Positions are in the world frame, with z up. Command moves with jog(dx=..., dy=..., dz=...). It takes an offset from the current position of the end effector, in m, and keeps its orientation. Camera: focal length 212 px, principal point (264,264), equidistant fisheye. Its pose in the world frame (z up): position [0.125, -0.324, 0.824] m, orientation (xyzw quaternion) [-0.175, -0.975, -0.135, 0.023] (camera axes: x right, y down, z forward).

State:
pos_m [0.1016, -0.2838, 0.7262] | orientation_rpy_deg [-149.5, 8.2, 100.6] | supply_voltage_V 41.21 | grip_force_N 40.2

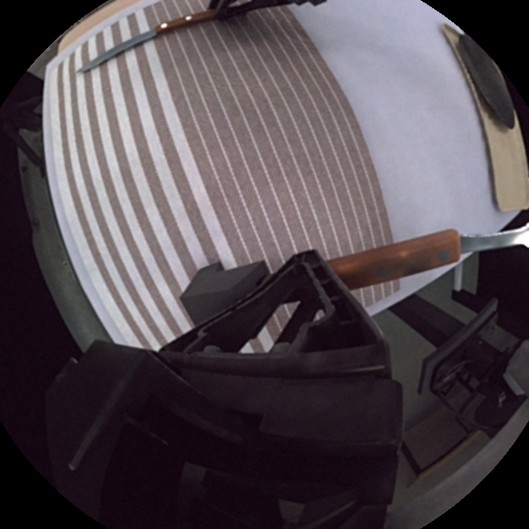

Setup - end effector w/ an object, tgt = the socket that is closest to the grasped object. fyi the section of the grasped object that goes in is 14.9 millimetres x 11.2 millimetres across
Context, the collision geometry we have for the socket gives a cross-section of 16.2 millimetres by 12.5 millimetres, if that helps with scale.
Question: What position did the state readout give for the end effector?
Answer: [0.1016, -0.2838, 0.7262]

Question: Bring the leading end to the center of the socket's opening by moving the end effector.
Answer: jog(dx=0.0013, dy=0.0009, dz=-0.0027)
